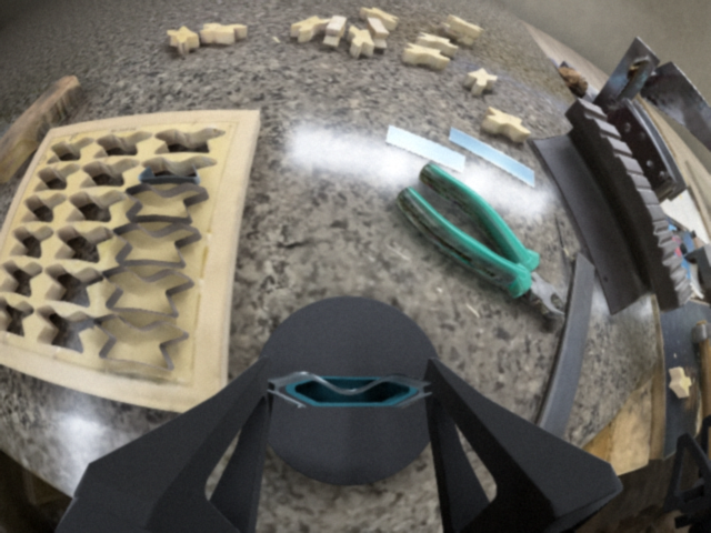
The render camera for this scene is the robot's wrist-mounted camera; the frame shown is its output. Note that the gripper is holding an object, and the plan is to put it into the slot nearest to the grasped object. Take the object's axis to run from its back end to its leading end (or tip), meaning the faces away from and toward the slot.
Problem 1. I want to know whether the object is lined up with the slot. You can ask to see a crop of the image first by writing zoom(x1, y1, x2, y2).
zoom(190, 263, 460, 533)
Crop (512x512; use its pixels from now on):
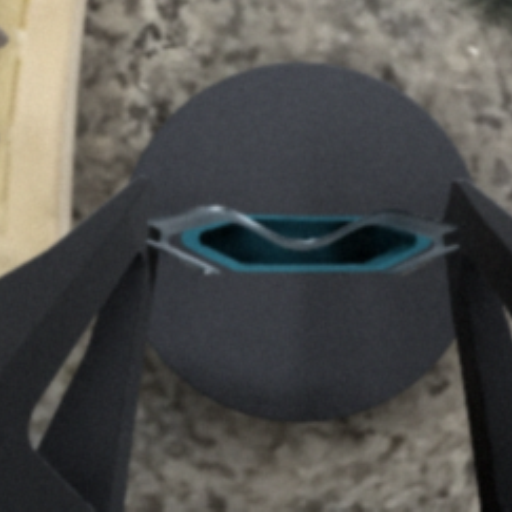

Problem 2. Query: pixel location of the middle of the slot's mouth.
[311, 244]

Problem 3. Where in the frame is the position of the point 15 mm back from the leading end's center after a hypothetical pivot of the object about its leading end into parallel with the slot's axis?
[314, 251]

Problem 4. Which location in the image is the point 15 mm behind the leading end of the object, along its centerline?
[302, 245]

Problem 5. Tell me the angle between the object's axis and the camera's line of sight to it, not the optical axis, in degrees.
3

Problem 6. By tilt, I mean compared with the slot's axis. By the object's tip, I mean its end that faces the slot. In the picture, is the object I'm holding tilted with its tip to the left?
No

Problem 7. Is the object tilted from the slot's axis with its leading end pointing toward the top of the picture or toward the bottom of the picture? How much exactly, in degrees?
5° down

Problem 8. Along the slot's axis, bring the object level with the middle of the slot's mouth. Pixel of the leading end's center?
[280, 243]

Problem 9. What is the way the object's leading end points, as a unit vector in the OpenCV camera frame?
[-0.03, 0.45, 0.89]

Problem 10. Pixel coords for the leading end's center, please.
[301, 248]

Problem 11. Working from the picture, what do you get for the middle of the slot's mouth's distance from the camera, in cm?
16.5 cm

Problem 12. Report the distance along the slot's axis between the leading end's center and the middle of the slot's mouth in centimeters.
Hard to tell from nearly end-on: about 1.80 to 3.50 cm. A side view would settle it.

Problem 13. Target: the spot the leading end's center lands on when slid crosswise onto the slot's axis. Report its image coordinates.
[339, 248]
